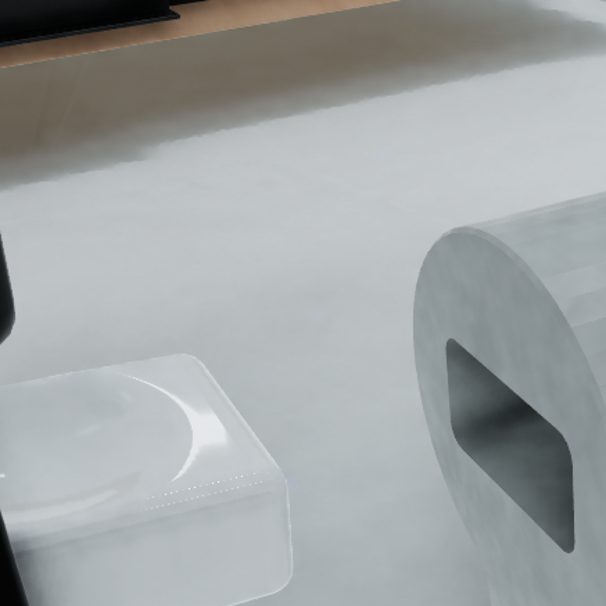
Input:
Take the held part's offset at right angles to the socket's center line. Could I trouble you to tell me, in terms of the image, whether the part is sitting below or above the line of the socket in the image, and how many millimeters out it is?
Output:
Above, 6.9 mm

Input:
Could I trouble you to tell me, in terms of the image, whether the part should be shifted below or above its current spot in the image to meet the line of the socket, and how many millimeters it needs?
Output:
Below, 6.9 mm

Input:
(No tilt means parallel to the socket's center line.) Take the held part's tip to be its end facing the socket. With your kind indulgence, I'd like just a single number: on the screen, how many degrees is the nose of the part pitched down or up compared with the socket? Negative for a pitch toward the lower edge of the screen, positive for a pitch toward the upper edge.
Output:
-5°

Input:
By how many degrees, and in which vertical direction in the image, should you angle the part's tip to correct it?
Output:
5° up

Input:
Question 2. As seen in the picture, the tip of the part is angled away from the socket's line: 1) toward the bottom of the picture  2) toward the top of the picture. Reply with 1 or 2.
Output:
1

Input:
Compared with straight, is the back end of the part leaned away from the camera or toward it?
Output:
Toward the camera

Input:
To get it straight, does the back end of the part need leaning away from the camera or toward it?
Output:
Away from the camera

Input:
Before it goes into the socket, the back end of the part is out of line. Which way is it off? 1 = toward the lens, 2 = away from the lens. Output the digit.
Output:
1
